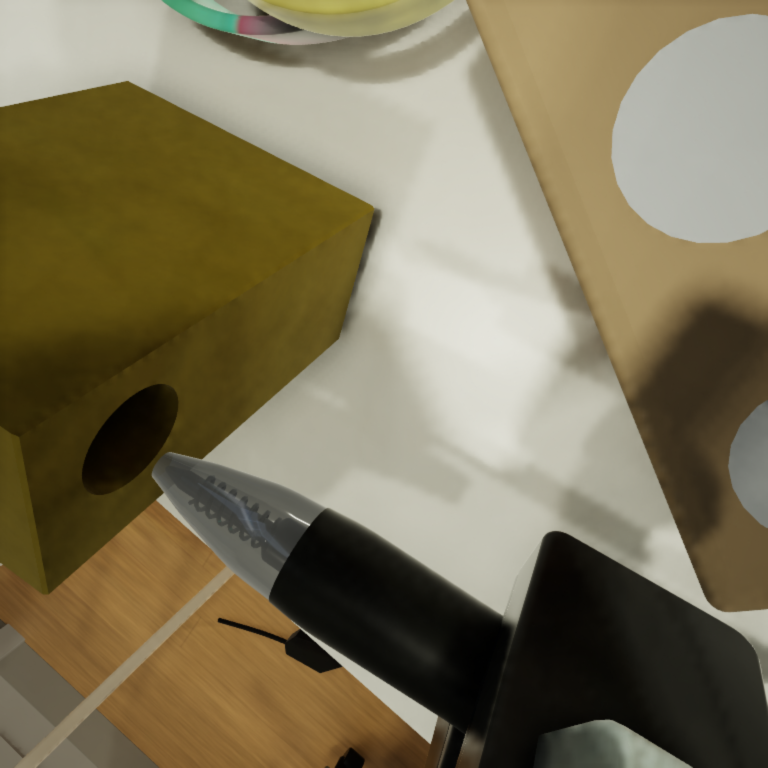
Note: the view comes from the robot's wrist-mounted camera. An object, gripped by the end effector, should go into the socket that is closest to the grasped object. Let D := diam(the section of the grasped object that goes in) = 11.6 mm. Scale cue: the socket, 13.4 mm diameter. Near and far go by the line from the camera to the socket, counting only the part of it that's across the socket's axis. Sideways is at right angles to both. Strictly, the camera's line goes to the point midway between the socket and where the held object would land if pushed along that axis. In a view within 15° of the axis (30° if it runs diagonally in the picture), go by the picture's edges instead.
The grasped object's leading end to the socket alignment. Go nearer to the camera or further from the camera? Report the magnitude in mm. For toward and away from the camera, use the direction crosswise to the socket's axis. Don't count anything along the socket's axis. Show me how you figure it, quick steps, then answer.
Leading end at (162,465), socket at (133,439)
Gap along the axis ≈ 3.4 mm
Pushed straight in, it lands at (137,448)
Its miss has a component of 9.0 px further from the camera
Scale that way ≈ 4.37 px/mm
Offset = 9.0 / 4.37 = 2.1 mm
Final answer: Nearer, 2.1 mm

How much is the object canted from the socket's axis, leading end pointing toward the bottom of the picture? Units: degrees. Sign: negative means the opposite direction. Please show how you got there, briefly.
Leading end at (162,465)
30 mm back along its center line: (403,620)
If it were straight, that would be at (401,622)
The difference has a component of 2.9 px toward the top of the picture
At about 10.65 px/mm, that's 2.9 / 10.65 = 0.3 mm
Its rear end leans asin(0.3 / 30) = 1° that way, so its leading end points toward the bottom of the picture
Final answer: 1
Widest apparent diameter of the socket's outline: 134 px
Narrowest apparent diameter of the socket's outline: 61 px
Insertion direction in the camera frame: [-0.85, -0.49, 0.20]
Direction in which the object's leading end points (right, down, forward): [-0.85, -0.49, 0.18]
